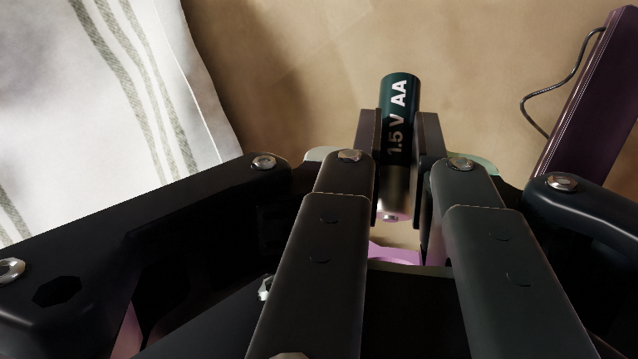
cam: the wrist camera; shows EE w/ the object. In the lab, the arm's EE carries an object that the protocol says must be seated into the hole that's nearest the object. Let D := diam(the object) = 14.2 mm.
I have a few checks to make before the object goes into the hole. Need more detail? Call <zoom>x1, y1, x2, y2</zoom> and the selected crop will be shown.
<zoom>140, 9, 490, 359</zoom>
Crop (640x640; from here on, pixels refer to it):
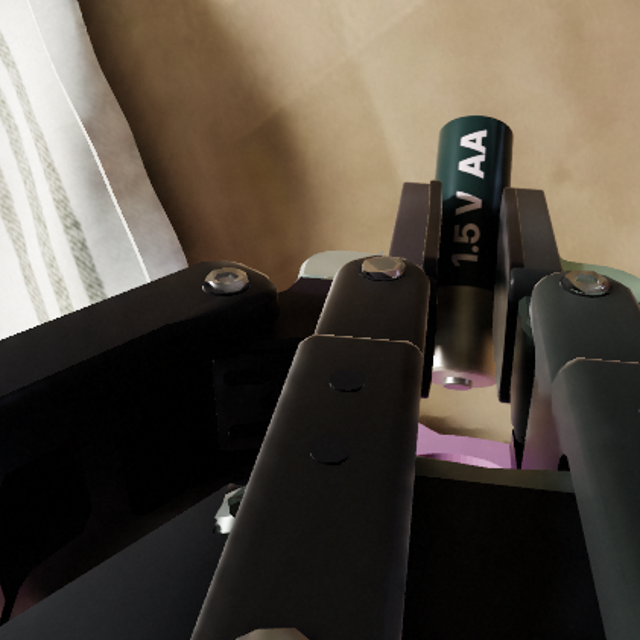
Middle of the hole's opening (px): (453, 470)
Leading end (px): (456, 387)
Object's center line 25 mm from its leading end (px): (466, 253)
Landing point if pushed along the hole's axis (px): (450, 479)
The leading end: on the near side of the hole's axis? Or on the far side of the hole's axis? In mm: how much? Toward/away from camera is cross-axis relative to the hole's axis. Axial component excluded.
5 mm to the near side
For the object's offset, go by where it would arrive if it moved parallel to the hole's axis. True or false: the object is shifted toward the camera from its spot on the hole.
True
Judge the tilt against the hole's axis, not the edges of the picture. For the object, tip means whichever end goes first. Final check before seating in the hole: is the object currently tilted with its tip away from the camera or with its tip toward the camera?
It is tilted with its tip 23° toward the camera.
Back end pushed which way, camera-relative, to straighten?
Toward the camera.
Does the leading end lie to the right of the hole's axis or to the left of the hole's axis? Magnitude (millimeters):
0 mm
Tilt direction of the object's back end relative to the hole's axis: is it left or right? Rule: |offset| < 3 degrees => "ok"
ok
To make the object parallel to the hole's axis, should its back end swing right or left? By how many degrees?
0 degrees
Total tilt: 23 degrees
